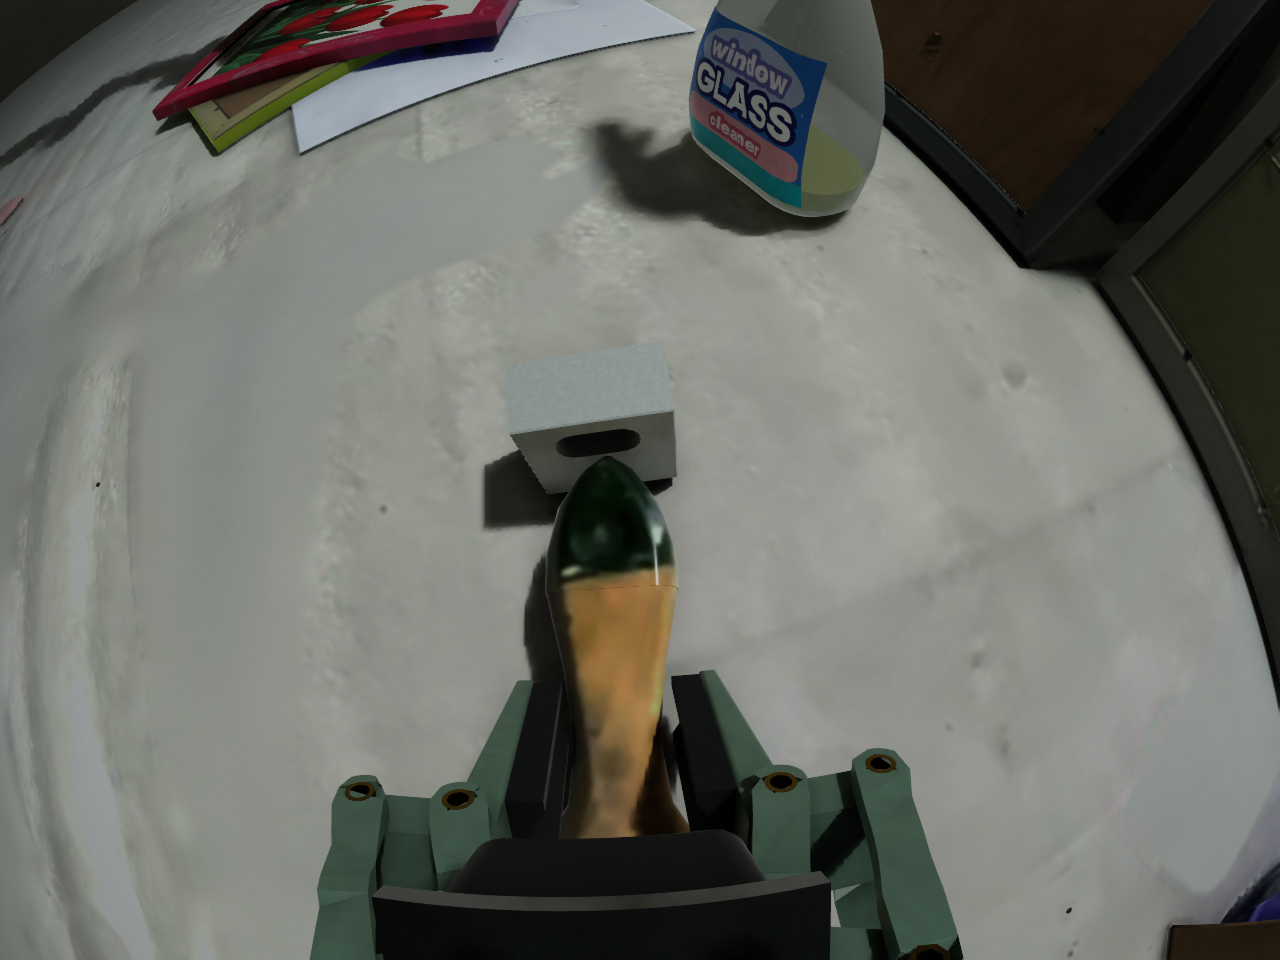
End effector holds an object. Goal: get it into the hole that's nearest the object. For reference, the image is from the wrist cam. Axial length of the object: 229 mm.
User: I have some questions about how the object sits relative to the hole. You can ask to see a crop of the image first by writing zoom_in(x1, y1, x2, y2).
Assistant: zoom_in(440, 280, 880, 720)
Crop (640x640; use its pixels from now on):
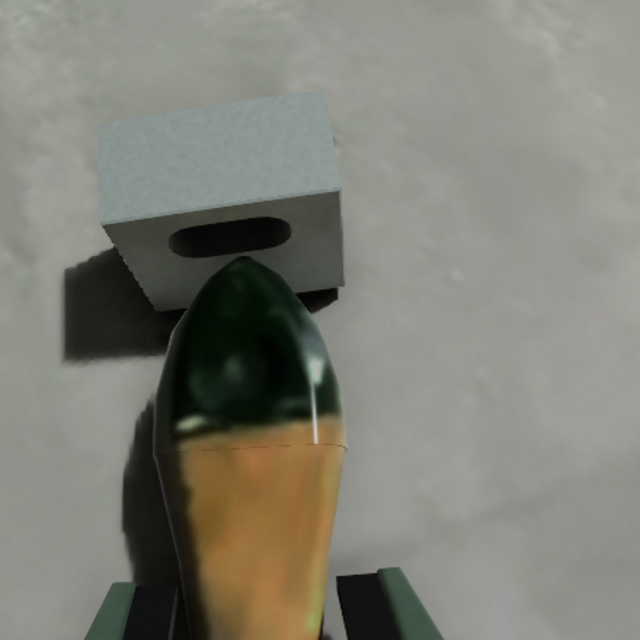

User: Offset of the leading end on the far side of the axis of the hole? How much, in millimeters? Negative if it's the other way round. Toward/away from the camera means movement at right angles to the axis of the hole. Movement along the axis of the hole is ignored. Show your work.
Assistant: Leading end at [243, 260], hole at [229, 238]
Gap along the axis ≈ 3.3 mm
Pushed straight in, it lands at [242, 245]
Its miss has a component of 8.7 px to the far side
Scale that way ≈ 2.12 px/mm
Offset = 8.7 / 2.12 = 4.1 mm
Answer: +4.1

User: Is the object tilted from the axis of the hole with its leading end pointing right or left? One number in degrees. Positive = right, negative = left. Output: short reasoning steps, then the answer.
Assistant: Leading end at [243, 260]
50 mm back along its center line: [251, 500]
If it were straight, that would be at [268, 499]
The difference has a component of 17.9 px left
At about 5.28 px/mm, that's 17.9 / 5.28 = 3.4 mm
Its tail end leans asin(3.4 / 50) = 4° that way, so its leading end points right
Answer: +4
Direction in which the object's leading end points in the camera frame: [-0.05, -0.92, 0.39]
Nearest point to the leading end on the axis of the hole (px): [231, 252]
